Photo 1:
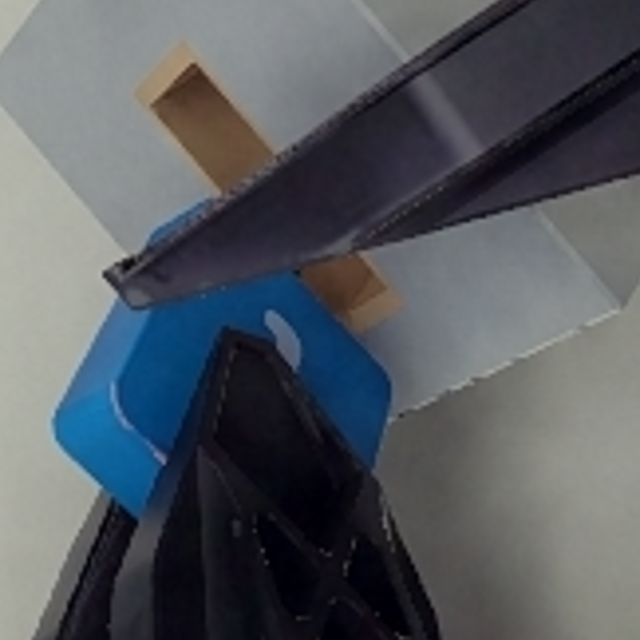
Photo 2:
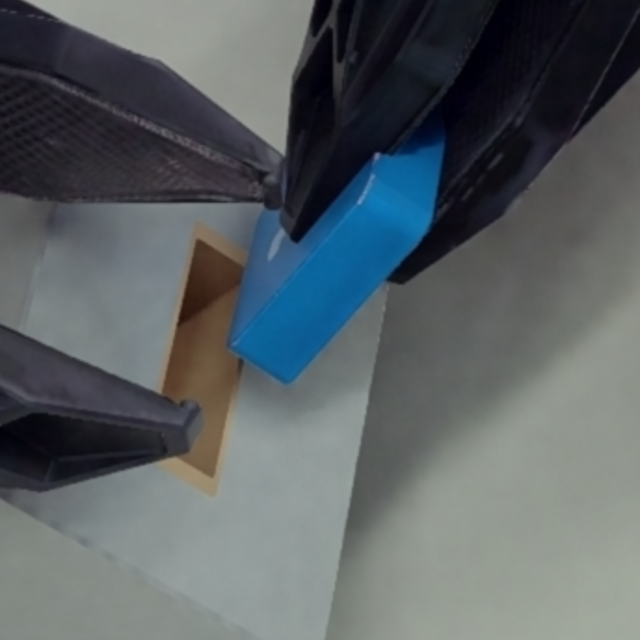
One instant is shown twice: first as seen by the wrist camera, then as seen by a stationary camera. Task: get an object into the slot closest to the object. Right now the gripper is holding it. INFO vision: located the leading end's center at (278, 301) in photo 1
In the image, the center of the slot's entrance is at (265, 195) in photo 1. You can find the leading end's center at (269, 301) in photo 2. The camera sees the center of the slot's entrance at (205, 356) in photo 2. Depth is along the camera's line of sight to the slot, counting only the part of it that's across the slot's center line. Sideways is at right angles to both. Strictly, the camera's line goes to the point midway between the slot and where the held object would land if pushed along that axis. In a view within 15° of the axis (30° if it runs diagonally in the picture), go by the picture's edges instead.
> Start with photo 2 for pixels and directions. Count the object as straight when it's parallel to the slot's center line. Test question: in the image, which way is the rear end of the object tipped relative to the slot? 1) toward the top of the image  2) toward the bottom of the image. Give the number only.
1
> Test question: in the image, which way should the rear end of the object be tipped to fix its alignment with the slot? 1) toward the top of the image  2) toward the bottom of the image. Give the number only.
2
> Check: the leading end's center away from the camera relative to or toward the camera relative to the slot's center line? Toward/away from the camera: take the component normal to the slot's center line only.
away
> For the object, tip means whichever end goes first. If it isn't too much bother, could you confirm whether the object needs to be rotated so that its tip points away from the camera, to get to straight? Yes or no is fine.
Yes
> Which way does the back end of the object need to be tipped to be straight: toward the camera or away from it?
The back end needs to be tipped toward the camera.
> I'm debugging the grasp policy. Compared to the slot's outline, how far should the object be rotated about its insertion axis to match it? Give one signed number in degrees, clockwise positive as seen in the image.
-9°
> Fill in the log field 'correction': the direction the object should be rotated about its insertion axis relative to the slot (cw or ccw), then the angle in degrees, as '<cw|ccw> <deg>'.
ccw 9
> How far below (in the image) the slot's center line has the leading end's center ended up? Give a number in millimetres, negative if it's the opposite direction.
-1.4
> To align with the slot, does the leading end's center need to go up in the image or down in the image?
down
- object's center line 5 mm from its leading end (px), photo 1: (267, 331)
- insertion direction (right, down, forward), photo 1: [0.56, -0.46, 0.69]
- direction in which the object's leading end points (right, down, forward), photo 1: [0.32, -0.59, 0.74]
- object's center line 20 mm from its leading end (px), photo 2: (358, 200)
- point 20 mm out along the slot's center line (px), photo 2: (303, 292)
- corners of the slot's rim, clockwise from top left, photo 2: (196, 237), (256, 274), (213, 479), (150, 441)
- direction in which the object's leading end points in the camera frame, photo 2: [-0.57, 0.61, 0.55]
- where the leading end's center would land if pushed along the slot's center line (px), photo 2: (251, 313)
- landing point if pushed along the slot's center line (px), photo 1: (295, 283)
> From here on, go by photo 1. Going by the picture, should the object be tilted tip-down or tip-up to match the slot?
tip-down
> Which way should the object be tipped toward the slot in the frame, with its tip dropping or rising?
dropping
